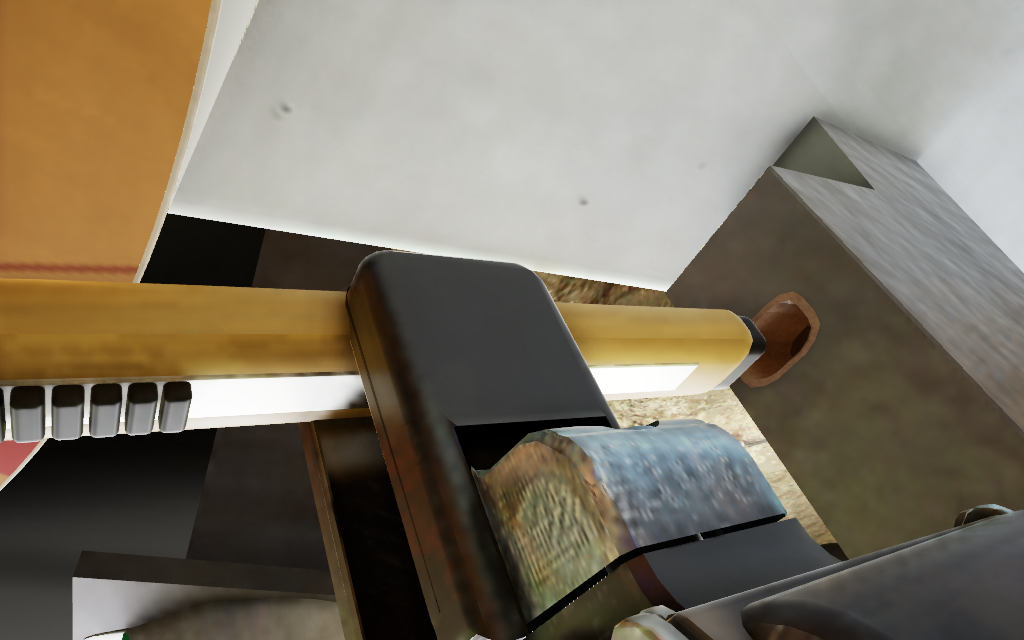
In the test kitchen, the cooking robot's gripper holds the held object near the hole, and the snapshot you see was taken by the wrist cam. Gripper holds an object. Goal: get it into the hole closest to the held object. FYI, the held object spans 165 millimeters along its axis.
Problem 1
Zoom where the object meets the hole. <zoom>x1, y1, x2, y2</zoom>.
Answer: <zoom>590, 140, 1020, 570</zoom>
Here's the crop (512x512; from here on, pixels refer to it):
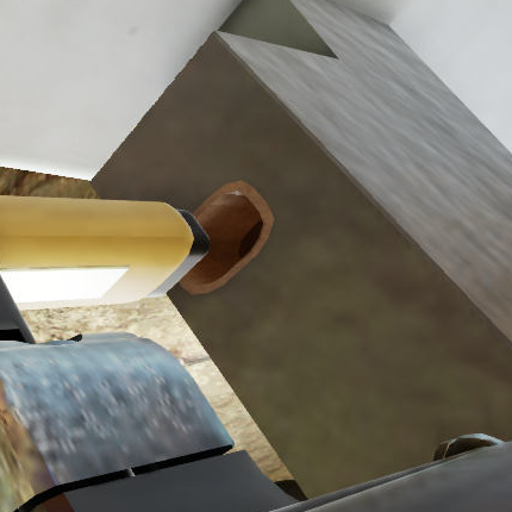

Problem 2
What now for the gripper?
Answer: Shift the object 0.18 cm toward the top of the picture and 0.46 cm further from the camera. Then guide it straight in.
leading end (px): [177, 253]
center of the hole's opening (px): [216, 239]
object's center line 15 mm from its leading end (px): [98, 254]
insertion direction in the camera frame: [0.82, 0.01, 0.57]
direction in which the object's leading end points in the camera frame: [0.83, 0.02, 0.55]
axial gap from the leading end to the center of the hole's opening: 1.57 cm
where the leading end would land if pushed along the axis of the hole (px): [245, 251]
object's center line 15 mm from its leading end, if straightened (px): [100, 255]
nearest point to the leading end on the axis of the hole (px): [148, 240]
